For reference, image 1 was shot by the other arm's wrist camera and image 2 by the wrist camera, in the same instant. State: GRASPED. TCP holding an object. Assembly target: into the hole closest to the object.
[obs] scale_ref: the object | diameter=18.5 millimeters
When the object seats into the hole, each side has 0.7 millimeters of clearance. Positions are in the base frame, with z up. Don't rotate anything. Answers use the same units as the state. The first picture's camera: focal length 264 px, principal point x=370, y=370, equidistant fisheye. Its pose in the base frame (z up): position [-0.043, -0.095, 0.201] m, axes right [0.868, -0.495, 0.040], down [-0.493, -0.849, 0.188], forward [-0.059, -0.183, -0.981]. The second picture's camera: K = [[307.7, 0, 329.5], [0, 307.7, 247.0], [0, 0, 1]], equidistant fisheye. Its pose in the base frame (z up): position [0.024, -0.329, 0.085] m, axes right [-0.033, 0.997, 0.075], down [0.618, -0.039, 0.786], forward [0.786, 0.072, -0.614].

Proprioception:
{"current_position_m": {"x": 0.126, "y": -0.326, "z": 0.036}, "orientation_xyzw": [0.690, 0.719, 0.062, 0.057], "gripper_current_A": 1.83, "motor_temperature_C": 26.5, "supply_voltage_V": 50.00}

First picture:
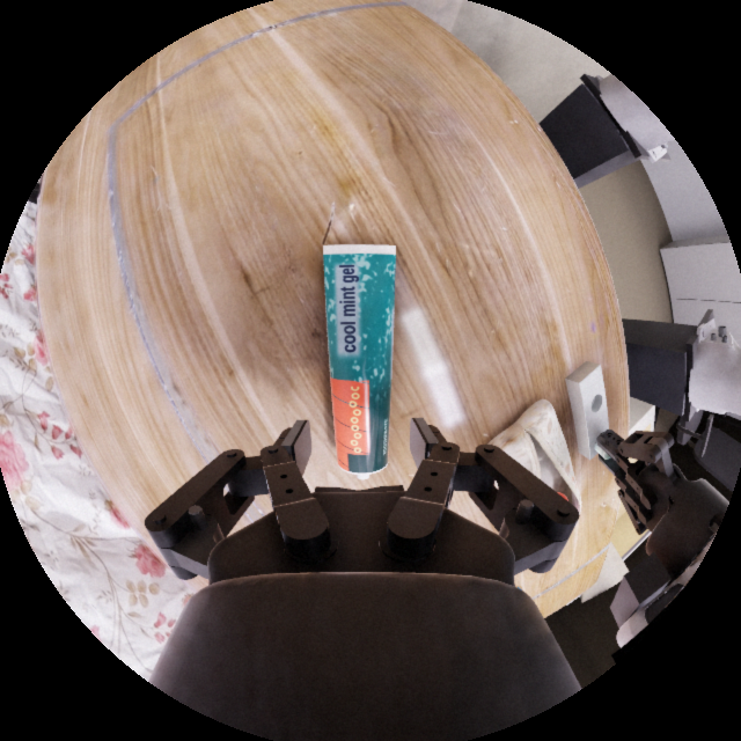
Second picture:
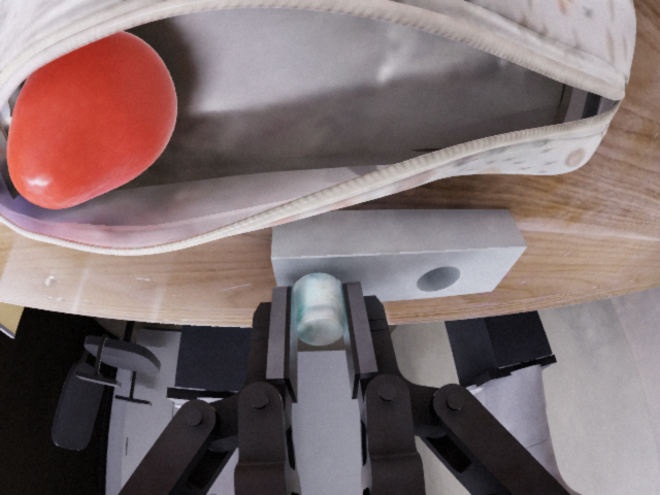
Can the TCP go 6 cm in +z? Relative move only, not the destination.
{"x": 0.000, "y": 0.000, "z": 0.060}
